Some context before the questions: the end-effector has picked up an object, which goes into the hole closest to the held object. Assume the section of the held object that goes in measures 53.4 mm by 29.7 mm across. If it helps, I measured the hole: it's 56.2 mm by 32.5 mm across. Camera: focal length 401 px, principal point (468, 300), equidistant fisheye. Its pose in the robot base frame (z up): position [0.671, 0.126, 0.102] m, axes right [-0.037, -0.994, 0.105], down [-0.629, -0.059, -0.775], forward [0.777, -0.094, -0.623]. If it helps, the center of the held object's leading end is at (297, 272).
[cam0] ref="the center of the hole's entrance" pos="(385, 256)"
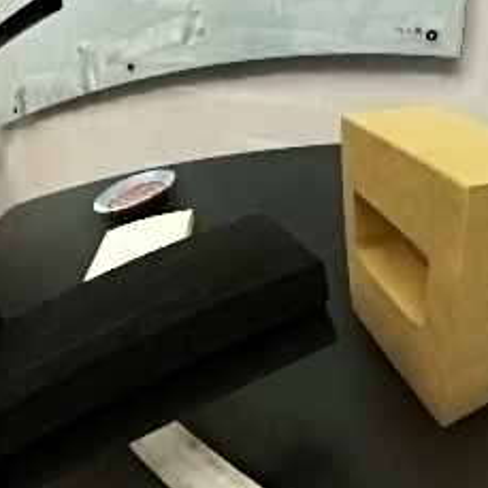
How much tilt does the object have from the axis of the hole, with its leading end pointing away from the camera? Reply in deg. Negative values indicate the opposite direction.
5.8
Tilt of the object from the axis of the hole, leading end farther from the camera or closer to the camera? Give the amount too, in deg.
Farther, 5.8°
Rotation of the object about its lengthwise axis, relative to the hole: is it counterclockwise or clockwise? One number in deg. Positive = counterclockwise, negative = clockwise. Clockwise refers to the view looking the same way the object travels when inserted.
6.8
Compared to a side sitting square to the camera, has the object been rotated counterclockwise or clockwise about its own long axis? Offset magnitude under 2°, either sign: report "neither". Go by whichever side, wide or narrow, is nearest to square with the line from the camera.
Clockwise
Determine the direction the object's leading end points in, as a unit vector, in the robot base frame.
[0.66, -0.75, -0.01]
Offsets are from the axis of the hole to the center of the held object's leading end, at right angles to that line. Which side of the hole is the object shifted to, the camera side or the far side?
The camera side, 8 mm.
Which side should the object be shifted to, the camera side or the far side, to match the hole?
The far side, 8 mm.
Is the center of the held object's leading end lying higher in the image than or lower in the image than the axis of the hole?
Higher
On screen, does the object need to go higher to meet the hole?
No
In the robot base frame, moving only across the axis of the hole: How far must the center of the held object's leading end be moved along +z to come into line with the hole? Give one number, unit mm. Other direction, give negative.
-8
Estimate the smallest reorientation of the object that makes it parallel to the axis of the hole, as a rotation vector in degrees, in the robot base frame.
[0, 0, -7]
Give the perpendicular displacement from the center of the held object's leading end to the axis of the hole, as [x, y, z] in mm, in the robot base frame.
[4.0, 2.8, -7.8]
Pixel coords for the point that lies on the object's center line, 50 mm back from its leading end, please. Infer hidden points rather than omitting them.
(149, 334)
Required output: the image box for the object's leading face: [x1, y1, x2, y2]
[263, 207, 344, 352]
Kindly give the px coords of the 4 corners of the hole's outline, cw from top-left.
(353, 188), (428, 255), (424, 336), (356, 257)
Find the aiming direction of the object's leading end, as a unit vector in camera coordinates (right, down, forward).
[0.72, -0.36, 0.59]
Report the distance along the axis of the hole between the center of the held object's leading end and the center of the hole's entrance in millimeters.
34 mm
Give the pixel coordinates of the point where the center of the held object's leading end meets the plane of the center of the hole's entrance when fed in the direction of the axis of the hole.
(391, 244)
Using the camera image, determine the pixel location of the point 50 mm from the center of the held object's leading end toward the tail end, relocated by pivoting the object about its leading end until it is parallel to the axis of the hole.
(149, 323)
